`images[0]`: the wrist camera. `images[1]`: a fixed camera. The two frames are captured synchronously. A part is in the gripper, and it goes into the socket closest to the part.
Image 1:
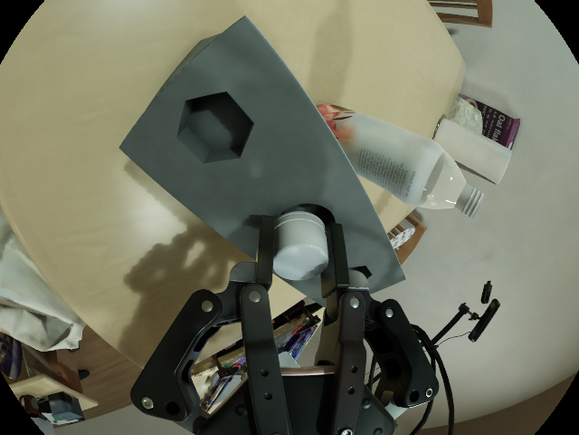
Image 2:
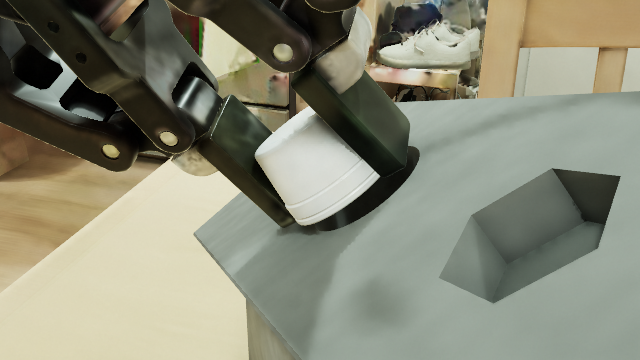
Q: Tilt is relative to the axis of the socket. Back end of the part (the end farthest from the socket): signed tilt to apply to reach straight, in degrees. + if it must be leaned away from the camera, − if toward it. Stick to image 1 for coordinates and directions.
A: 3.5°
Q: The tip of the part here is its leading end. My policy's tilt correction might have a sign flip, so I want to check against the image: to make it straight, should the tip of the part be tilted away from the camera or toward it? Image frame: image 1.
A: The tip should be tilted toward the camera.
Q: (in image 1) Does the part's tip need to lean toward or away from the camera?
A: It needs to lean toward the camera.
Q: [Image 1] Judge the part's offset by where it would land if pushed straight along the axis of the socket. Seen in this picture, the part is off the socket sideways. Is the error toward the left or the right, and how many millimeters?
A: Toward the left, 5 mm
